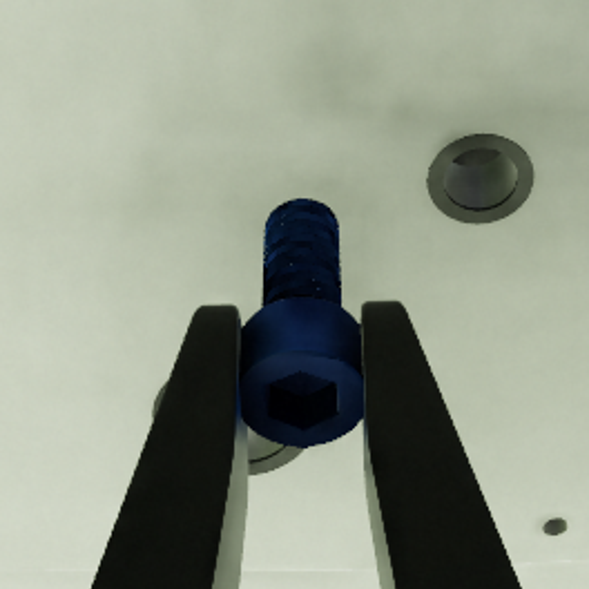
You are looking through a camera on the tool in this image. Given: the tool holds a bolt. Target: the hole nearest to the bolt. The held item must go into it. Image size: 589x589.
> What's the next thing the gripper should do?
Shift the bolt 20.7 mm right and 2.8 mm away from the camera. Then push it straight in.
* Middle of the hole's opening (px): (480, 180)
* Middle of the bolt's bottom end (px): (301, 225)
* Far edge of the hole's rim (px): (481, 211)
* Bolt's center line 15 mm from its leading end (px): (301, 311)
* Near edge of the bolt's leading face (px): (297, 195)
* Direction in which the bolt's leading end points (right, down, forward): [0.01, -0.53, 0.85]
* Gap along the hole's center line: 10.5 mm
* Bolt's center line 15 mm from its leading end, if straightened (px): (299, 311)
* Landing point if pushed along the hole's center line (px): (302, 174)
